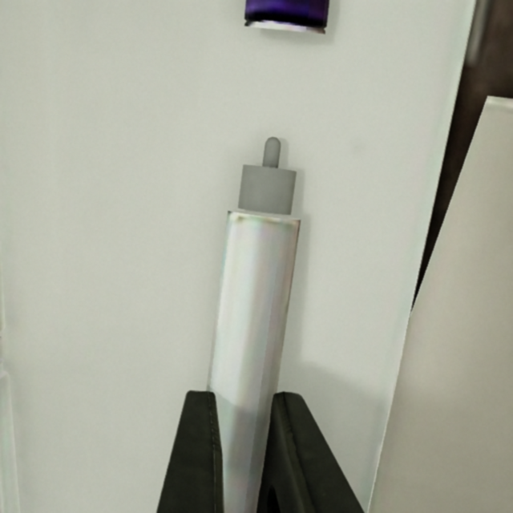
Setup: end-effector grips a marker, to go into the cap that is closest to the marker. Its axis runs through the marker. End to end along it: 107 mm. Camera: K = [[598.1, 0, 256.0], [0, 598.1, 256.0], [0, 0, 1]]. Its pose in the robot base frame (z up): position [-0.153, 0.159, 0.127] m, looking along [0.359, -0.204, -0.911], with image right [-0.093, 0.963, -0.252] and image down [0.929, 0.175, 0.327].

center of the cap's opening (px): (284, 30)
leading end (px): (273, 136)
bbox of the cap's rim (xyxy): [250, 26, 318, 33]
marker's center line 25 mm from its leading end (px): (255, 280)
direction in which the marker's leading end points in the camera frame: [0.13, -0.99, -0.11]
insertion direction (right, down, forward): [0.09, -0.93, -0.36]
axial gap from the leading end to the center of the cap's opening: 17.1 mm
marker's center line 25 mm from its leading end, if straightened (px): (260, 271)
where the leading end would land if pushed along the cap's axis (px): (285, 30)
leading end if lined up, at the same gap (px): (273, 139)
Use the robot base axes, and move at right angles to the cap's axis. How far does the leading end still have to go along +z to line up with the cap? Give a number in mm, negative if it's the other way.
2.4
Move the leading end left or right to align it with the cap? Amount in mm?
0.1 mm left
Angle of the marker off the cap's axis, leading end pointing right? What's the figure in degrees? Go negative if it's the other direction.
1
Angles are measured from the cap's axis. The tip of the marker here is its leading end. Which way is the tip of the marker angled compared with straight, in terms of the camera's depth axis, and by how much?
Away from the camera, 15°
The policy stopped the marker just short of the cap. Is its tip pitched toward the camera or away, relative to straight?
Its tip is pitched away from the camera.
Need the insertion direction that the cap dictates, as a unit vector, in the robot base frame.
[-1.00, 0.00, 0.00]
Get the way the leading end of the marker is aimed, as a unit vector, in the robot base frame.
[-0.97, -0.03, -0.25]
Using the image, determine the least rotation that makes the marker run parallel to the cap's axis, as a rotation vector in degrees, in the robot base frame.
[0, 15, -2]
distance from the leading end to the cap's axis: 2.4 mm
